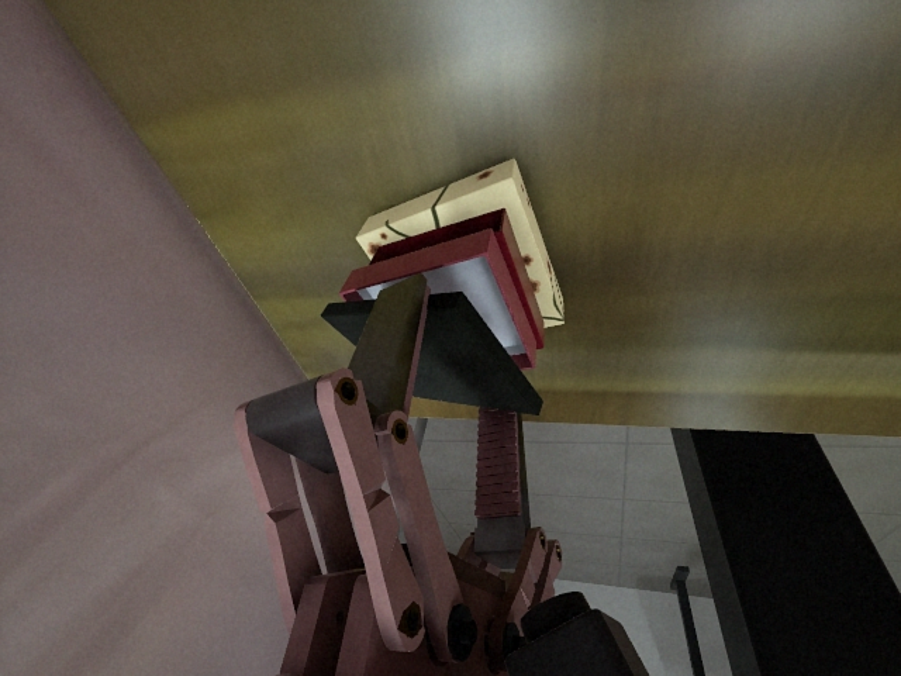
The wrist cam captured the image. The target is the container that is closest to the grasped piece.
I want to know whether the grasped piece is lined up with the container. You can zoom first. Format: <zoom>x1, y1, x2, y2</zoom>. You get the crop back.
<zoom>170, 20, 640, 490</zoom>
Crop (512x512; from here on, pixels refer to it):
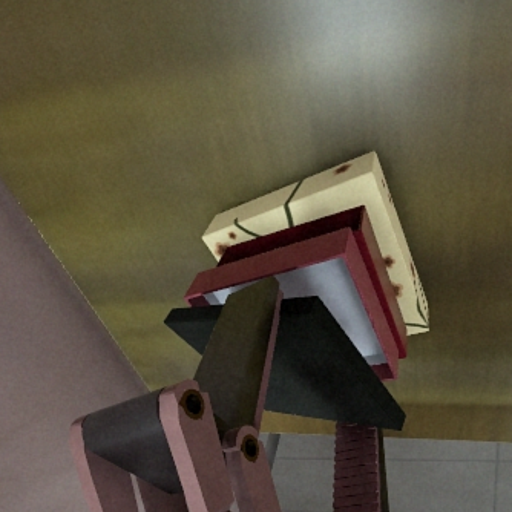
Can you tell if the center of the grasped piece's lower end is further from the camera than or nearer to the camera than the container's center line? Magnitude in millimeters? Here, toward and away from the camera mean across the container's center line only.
Nearer, 17.3 mm
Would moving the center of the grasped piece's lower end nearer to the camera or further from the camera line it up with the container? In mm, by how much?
Further, 17.3 mm
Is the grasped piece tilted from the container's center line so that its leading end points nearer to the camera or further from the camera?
Nearer
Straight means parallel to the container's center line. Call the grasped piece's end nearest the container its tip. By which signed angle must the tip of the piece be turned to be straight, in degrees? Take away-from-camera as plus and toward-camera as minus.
+16.1°
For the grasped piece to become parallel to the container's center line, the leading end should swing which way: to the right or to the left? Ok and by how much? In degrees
Left, 9.6 deg
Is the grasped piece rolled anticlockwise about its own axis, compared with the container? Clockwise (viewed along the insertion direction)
Yes
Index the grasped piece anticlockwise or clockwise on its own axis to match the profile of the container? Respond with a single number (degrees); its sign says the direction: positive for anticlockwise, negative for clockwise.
-5.4
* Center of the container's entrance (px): [294, 340]
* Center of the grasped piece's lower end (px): [288, 361]
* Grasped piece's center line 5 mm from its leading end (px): [283, 370]
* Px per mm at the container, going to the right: 2.0
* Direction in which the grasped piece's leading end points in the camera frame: [0.38, -0.81, 0.45]
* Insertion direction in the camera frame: [0.17, -0.71, 0.68]
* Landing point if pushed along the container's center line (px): [300, 316]
